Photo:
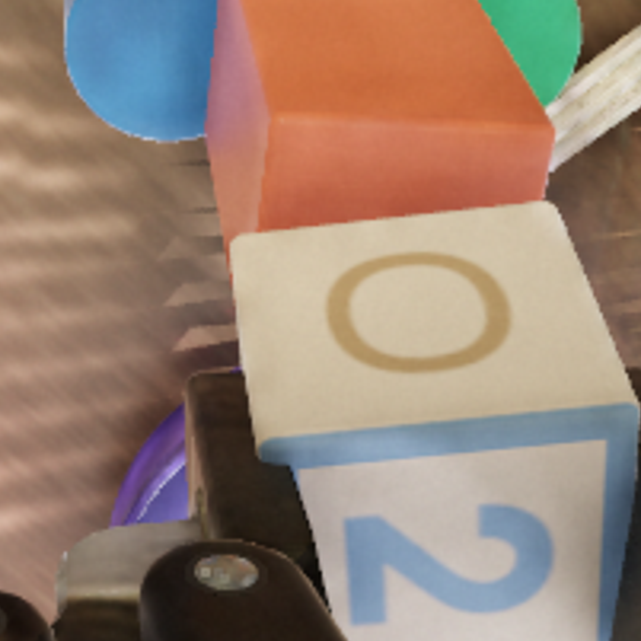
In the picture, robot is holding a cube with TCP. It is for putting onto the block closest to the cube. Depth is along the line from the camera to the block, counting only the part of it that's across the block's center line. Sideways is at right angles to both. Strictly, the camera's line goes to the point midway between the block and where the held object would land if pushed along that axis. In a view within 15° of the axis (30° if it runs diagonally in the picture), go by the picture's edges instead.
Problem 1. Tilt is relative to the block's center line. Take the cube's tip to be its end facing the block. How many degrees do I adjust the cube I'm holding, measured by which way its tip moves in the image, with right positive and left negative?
-2°
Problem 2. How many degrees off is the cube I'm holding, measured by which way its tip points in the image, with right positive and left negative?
2°
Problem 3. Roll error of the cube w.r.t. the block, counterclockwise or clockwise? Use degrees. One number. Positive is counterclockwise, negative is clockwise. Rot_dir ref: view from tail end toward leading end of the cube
11
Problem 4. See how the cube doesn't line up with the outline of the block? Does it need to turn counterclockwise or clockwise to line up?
clockwise
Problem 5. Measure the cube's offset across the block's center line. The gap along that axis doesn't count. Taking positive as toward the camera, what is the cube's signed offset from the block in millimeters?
-1.2 mm
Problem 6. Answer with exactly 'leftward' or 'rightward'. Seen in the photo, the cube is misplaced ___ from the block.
leftward
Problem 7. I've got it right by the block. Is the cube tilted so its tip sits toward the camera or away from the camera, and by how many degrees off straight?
Tip toward the camera, 6°
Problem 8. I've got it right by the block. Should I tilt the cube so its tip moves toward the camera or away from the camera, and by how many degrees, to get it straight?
Tip away from the camera, 6°
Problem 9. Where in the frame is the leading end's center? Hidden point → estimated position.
[395, 339]
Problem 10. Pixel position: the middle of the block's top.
[396, 248]
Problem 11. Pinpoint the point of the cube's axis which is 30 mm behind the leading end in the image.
[450, 558]
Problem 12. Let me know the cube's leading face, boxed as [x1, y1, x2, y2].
[227, 193, 555, 469]
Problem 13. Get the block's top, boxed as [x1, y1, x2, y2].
[241, 112, 562, 375]
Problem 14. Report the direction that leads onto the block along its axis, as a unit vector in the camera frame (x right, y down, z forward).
[0.02, -0.46, 0.89]
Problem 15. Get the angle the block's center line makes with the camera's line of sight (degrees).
30°
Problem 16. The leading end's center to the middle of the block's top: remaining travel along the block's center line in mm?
14.9 mm
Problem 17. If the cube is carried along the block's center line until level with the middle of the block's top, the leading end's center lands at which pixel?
[371, 266]
